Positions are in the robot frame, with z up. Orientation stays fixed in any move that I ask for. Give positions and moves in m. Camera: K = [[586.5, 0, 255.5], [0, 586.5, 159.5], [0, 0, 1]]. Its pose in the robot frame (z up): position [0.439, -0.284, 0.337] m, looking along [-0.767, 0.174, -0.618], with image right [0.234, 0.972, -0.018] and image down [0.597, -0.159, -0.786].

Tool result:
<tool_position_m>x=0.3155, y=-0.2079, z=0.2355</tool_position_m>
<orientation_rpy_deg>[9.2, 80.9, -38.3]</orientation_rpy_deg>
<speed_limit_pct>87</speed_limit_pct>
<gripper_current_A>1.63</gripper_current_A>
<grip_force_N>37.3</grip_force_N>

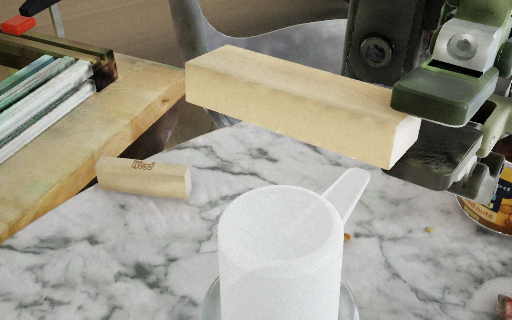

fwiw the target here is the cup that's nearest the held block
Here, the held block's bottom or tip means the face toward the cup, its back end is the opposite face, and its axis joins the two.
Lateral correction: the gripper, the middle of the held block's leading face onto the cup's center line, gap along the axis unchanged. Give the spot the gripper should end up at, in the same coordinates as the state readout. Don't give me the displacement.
x=0.3261, y=-0.2162, z=0.2355
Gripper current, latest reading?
1.63 A
